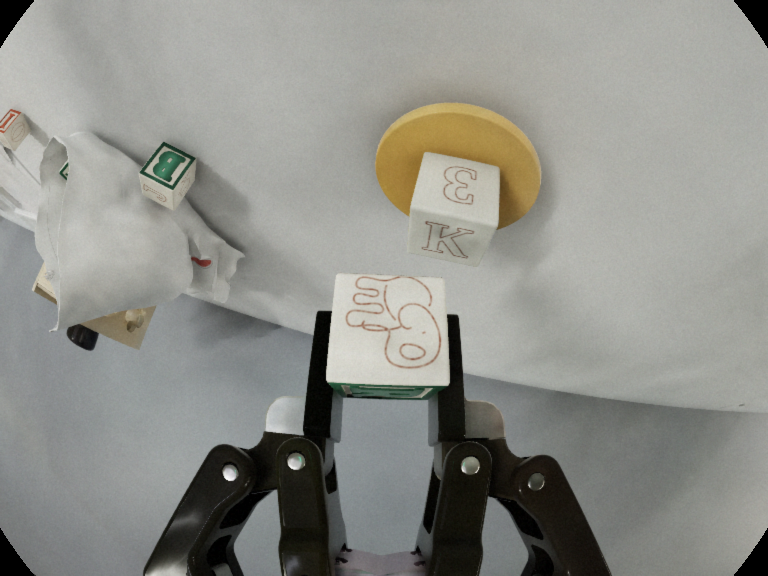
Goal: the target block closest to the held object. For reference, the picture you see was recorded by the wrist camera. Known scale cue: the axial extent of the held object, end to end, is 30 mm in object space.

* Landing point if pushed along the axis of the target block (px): (406, 225)
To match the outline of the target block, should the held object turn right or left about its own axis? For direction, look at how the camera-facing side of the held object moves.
Left
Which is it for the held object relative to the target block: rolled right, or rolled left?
Right
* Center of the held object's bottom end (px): (388, 296)
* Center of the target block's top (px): (447, 240)
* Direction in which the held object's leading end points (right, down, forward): [0.03, -0.89, 0.46]
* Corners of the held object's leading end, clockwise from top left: (335, 270), (445, 275), (427, 316), (344, 313)
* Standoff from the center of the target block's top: 28 mm
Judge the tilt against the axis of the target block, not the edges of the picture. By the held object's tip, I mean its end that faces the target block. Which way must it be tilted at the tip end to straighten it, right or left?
right
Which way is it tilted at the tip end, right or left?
left
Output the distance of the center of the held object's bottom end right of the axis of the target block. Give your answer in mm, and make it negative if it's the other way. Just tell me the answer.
-16
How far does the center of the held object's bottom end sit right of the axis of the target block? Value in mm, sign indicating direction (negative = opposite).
-16
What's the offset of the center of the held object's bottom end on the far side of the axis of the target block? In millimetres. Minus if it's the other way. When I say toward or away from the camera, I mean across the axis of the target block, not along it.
-4
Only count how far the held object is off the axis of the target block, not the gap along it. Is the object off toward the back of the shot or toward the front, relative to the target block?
Toward the front
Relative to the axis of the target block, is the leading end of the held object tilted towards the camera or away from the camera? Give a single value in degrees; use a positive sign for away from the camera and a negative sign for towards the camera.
3
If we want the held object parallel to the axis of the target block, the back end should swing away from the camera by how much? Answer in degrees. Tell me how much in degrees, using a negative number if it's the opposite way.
3
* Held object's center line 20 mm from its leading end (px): (386, 358)
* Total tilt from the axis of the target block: 12°
